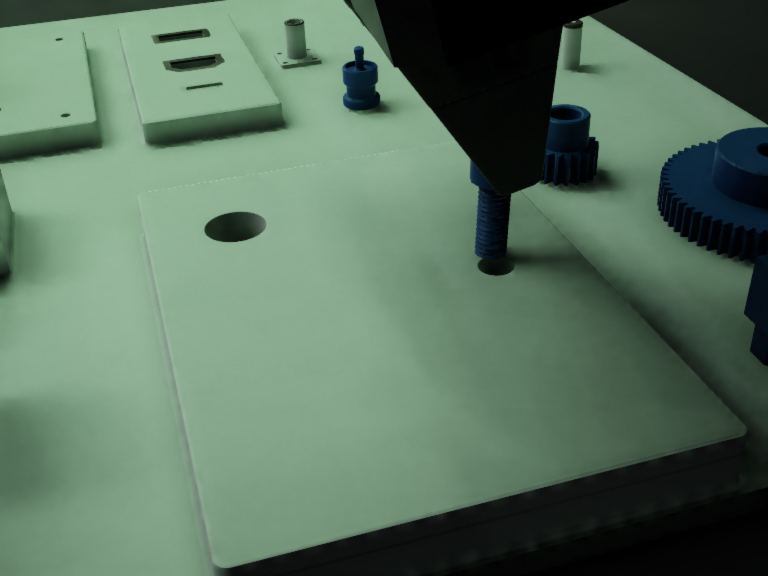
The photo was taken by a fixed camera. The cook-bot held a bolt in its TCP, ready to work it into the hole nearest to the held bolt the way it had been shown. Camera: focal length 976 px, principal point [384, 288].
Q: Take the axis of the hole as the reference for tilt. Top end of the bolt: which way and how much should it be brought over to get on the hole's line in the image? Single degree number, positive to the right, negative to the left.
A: -2°
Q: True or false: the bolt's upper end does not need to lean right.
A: true
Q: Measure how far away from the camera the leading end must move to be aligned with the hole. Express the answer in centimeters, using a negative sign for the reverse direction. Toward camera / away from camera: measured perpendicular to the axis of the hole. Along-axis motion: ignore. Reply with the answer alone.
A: -0.49
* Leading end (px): [490, 251]
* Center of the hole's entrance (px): [496, 265]
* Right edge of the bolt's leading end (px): [506, 252]
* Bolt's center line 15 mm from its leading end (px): [493, 199]
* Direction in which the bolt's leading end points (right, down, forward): [0.00, 0.84, 0.54]
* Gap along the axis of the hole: 0.11 cm
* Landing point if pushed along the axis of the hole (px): [490, 255]
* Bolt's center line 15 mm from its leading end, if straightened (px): [491, 199]
